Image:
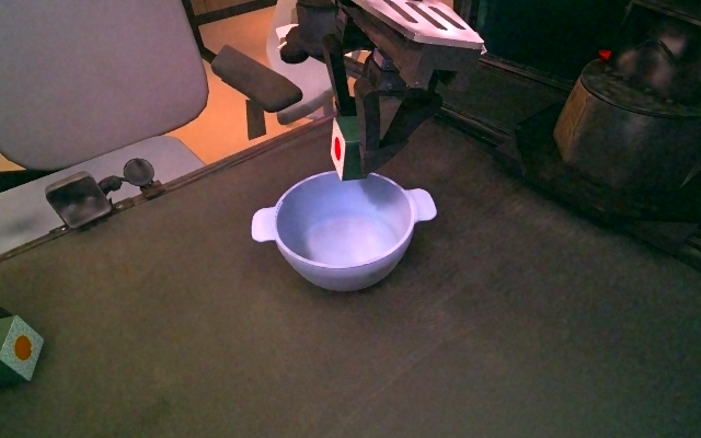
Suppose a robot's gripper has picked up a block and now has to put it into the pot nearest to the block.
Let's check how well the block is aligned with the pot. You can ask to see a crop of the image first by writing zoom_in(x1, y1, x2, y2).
zoom_in(280, 40, 540, 300)
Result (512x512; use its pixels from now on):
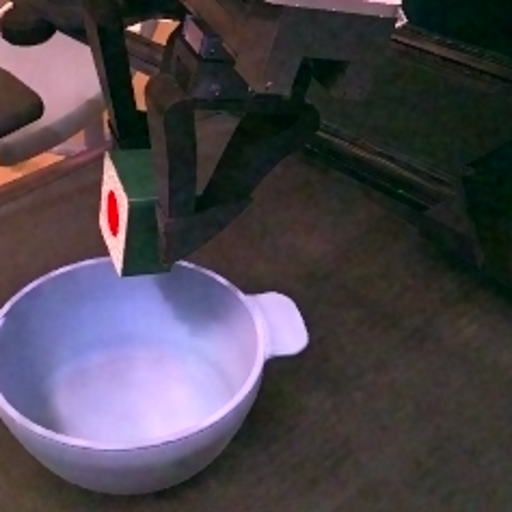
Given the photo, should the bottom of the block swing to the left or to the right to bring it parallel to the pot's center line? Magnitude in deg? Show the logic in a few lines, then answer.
Bottom at (133, 249)
30 mm back along its center line: (141, 188)
If it were straight, that would be at (128, 187)
The difference has a component of 12.2 px to the right
At about 2.57 px/mm, that's 12.2 / 2.57 = 4.7 mm
Its upper end leans asin(4.7 / 30) = 9° that way, so its bottom points to the left
Answer: 9° right
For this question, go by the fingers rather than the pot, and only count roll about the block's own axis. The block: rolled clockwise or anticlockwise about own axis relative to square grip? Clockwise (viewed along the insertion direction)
Clockwise
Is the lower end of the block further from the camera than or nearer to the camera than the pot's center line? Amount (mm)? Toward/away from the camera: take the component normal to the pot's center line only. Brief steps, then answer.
Bottom at (133, 249), pot at (122, 339)
Gap along the axis ≈ 34.2 mm
Pushed straight in, it lands at (138, 312)
Its miss has a component of 25.2 px further from the camera
Scale that way ≈ 1.51 px/mm
Offset = 25.2 / 1.51 = 16.7 mm
Answer: 16.7 mm further
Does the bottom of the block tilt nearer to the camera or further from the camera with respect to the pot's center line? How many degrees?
2° further
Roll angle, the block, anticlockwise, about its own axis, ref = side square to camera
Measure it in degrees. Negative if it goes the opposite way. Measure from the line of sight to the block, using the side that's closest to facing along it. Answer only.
19
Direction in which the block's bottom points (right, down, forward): [-0.10, 0.70, 0.70]
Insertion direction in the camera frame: [0.06, 0.73, 0.68]
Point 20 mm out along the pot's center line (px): (119, 303)
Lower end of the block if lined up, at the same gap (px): (116, 276)
